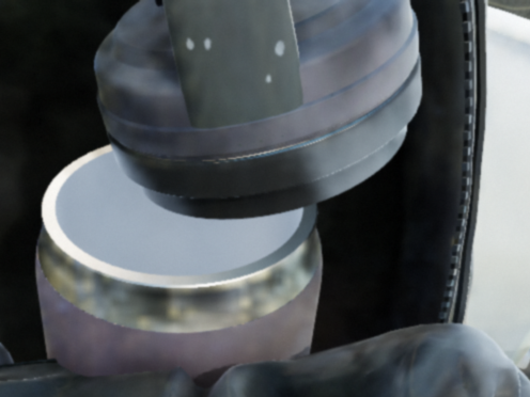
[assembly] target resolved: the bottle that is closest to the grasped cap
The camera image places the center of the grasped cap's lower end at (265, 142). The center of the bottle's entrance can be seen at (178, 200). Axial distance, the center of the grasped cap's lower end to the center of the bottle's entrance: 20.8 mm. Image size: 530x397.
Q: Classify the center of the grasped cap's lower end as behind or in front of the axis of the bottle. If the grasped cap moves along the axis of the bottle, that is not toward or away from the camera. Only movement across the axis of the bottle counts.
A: In front
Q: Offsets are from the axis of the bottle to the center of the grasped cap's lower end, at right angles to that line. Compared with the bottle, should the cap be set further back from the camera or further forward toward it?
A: Further back
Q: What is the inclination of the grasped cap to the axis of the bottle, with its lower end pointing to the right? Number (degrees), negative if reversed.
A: 14
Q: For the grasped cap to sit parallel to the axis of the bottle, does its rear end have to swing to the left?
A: No
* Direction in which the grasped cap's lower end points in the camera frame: [0.27, 0.76, 0.59]
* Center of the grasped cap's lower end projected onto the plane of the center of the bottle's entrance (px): (259, 209)
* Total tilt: 14°
